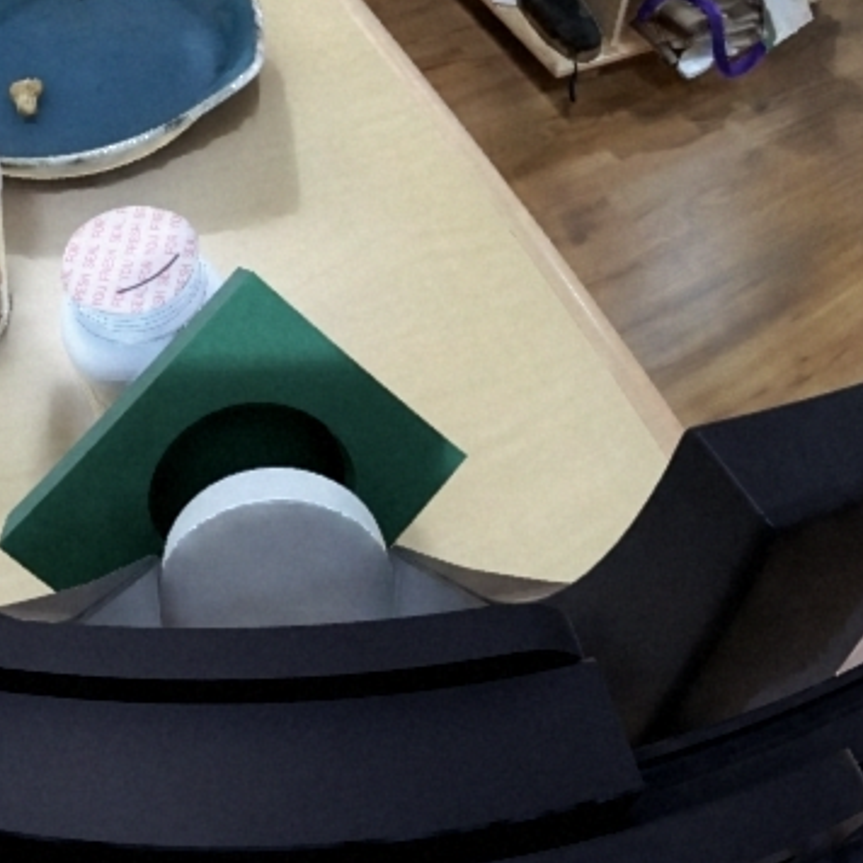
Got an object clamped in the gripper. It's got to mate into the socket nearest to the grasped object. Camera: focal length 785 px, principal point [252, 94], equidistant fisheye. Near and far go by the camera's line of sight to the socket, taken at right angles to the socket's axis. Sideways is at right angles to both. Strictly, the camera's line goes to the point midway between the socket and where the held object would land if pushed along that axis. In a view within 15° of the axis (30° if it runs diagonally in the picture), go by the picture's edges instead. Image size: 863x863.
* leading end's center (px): [274, 565]
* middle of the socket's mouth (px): [255, 502]
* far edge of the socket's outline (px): [297, 582]
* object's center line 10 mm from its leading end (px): [276, 587]
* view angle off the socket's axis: 22 degrees
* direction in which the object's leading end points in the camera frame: [0.00, 0.14, 0.99]
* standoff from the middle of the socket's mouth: 15 mm
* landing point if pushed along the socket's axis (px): [260, 538]
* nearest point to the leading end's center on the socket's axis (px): [268, 526]
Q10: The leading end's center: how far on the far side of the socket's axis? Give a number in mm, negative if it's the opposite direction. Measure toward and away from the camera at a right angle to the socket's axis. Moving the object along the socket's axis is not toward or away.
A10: 9
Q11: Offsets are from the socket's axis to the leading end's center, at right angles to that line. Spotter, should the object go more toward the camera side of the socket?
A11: Yes
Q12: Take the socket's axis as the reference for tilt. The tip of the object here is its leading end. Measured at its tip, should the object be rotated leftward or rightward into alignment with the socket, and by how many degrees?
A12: Leftward, 10°
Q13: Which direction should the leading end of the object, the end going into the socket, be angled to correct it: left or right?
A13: left
